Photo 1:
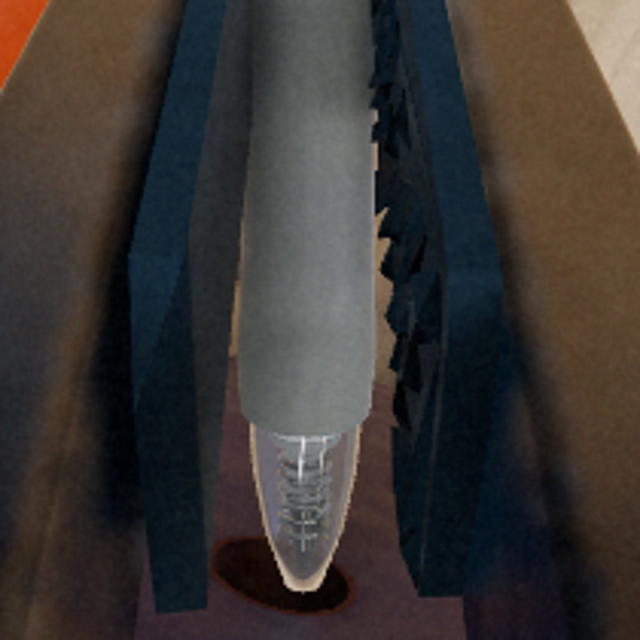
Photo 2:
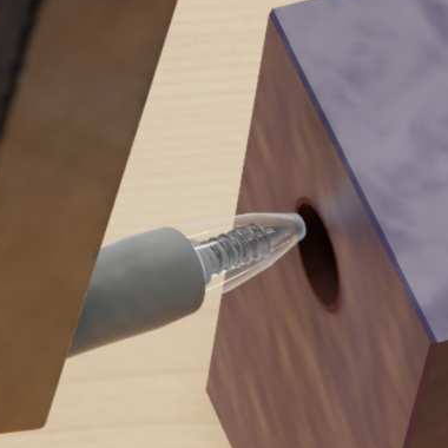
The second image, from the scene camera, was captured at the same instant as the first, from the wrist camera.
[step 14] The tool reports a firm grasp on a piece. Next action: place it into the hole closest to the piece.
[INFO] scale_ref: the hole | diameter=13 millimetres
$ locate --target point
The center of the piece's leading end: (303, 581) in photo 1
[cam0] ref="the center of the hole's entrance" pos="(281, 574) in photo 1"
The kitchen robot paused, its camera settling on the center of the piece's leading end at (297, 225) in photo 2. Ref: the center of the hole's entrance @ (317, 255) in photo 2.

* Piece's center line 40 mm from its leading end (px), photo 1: (307, 148)
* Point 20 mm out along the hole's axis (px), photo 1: (338, 379)
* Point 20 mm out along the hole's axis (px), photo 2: (163, 297)
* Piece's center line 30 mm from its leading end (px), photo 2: (92, 301)
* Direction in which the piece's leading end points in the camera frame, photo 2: [0.78, -0.31, 0.55]
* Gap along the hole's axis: 2 mm
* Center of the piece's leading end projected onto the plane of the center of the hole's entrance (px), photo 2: (311, 221)
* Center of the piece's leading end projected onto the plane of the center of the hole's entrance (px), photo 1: (298, 598)
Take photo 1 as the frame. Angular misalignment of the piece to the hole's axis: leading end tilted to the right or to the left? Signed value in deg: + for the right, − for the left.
13
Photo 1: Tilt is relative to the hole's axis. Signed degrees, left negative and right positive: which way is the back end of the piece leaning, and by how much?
-13°
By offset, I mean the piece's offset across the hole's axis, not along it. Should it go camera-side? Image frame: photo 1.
No.
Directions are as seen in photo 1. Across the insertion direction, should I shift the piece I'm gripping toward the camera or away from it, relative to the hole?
I should shift it away from the camera.
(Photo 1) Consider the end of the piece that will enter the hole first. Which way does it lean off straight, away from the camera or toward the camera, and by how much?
Away from the camera, 8°
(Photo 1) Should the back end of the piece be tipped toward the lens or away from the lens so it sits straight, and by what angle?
Away from the lens, 8°
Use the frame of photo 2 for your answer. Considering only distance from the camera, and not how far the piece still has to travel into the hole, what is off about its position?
It is too close to the camera
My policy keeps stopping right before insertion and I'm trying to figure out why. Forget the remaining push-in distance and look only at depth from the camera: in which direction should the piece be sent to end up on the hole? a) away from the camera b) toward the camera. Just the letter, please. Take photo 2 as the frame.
a
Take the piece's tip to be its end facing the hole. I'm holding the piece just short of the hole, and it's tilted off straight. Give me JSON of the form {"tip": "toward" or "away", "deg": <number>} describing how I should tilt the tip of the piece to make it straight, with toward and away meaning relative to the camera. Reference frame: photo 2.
{"tip": "toward", "deg": 15}
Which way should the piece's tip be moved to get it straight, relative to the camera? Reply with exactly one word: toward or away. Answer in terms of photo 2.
toward
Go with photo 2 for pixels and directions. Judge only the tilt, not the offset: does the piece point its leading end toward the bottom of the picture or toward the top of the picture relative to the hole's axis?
Up
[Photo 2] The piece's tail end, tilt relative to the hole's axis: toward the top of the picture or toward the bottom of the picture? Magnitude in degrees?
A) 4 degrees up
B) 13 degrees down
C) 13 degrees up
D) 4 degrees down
D
